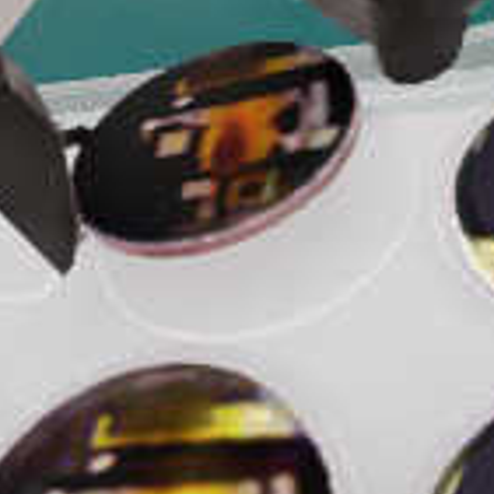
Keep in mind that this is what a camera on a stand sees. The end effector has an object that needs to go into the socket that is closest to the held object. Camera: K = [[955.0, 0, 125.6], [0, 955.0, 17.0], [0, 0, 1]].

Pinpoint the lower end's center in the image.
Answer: (214, 146)
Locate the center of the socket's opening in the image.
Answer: (247, 198)
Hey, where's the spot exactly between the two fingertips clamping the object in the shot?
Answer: (214, 147)
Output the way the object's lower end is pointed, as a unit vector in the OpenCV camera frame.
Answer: [0.40, 0.81, 0.43]
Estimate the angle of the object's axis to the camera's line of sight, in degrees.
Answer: 55
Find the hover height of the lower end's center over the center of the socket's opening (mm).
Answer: 6.6
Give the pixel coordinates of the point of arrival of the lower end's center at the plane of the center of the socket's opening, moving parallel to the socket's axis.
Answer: (229, 179)
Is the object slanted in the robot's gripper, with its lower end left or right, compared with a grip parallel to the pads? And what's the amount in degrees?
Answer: Hard to tell from this view: somewhere between 22 degrees left and 9 degrees right. A closer look or another angle would help.
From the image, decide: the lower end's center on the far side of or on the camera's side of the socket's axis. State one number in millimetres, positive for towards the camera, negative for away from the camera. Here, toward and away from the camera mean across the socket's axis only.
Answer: -6.1
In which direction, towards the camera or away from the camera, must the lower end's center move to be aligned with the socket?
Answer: Towards
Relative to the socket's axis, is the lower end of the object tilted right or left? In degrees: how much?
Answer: 1 degree right
